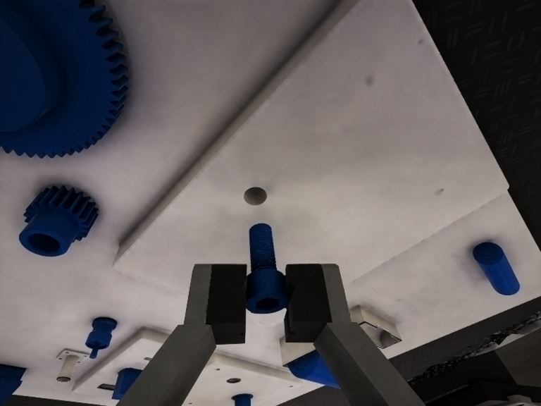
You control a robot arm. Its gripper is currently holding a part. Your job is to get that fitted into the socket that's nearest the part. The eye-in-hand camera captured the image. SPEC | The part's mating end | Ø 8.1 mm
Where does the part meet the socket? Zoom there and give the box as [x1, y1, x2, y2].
[180, 120, 350, 290]
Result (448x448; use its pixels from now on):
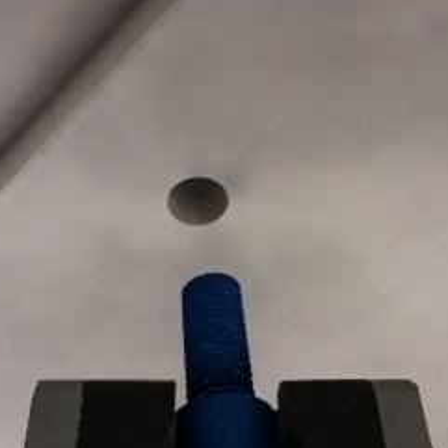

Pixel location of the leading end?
[210, 291]

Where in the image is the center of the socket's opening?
[198, 202]

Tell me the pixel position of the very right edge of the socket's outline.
[228, 199]

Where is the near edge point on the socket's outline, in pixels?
[195, 178]

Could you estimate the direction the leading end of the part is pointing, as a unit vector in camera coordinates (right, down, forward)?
[-0.10, -0.68, 0.72]

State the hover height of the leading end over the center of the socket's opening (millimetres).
15.4 mm

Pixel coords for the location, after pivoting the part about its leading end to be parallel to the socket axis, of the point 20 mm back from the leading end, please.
[223, 415]

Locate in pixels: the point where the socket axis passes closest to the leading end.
[204, 274]

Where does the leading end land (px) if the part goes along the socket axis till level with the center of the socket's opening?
[203, 218]

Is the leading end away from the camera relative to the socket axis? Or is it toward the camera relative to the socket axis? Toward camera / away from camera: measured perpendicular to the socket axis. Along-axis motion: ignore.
away

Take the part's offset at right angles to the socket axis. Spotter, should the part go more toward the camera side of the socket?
Yes

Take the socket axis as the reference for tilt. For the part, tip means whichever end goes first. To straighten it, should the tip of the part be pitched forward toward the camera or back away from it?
The tip should be pitched back away from the camera.

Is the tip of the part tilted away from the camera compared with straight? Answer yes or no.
no
